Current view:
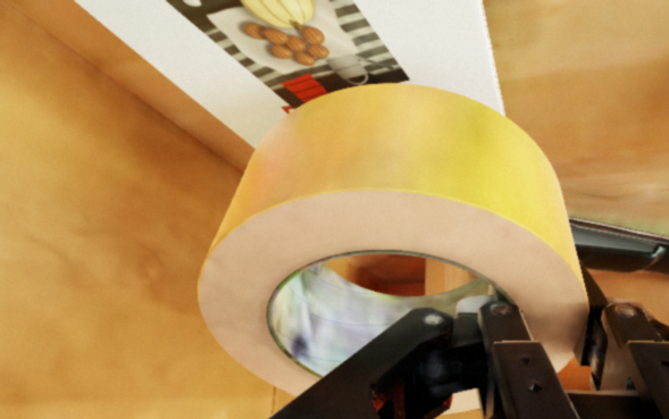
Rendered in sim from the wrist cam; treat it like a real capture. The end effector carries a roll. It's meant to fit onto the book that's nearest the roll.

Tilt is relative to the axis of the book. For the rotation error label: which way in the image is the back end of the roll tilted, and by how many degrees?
Left, 4.0°

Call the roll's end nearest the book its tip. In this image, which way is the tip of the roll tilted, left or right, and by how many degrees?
Right, 4.0 degrees

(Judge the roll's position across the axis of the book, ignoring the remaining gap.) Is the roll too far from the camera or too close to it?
Too far from the camera, by 4.4 mm.

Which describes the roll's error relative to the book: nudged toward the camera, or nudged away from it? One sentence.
It's nudged away from the camera.

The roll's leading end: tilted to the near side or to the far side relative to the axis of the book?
far side

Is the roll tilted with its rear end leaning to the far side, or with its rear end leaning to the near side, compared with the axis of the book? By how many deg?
25.9° to the near side

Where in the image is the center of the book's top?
[365, 127]

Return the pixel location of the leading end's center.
[404, 233]

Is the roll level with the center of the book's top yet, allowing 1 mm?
no

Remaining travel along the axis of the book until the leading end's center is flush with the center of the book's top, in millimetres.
41.3 mm

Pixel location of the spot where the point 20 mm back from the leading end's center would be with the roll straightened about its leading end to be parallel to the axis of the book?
[402, 285]

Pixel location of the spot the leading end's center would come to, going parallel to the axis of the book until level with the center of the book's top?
[407, 136]

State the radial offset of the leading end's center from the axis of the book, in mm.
17.2
